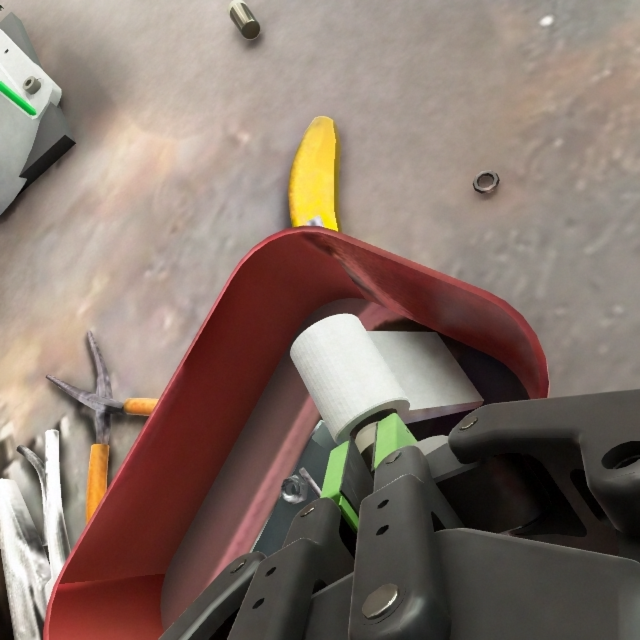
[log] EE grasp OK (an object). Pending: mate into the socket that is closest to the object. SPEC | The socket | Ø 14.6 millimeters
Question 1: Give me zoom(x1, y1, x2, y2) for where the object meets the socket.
zoom(330, 350, 440, 460)
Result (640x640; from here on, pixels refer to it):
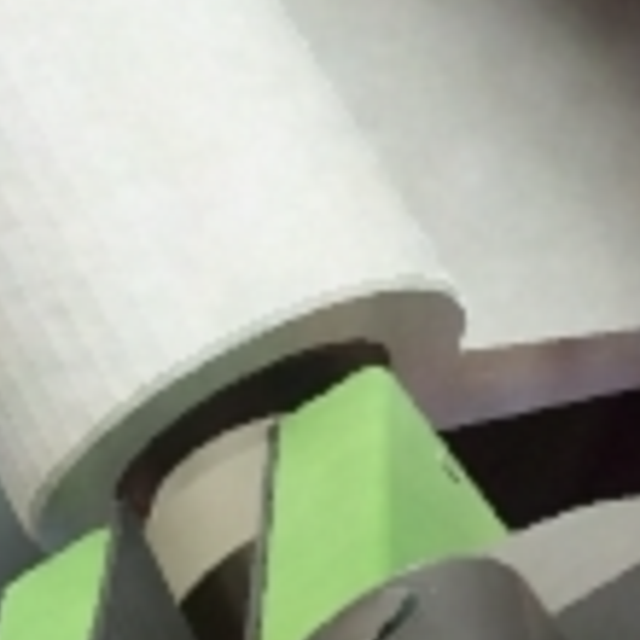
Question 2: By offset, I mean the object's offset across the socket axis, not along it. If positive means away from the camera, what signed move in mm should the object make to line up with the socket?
+2.4 mm
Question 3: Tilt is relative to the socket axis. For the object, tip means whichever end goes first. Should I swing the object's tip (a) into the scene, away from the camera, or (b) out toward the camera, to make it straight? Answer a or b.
b
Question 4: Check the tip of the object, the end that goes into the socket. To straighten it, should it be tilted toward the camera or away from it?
Toward the camera
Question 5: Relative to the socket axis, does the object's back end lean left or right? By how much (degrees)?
2 degrees left
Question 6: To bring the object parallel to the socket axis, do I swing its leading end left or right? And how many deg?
2 degrees left
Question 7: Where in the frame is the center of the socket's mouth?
(253, 431)
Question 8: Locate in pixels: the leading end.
(242, 470)
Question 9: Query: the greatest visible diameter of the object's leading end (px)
239
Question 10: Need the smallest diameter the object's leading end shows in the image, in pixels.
100
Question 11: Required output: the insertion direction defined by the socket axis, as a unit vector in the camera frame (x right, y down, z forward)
[-0.43, -0.75, 0.50]
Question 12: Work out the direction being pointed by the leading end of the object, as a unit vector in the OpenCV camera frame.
[-0.36, -0.72, 0.59]
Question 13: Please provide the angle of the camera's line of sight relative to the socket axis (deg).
71
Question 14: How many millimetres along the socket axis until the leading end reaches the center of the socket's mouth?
2.4 mm
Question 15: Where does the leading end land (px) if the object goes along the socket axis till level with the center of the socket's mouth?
(221, 433)
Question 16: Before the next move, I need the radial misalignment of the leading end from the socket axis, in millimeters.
2.9
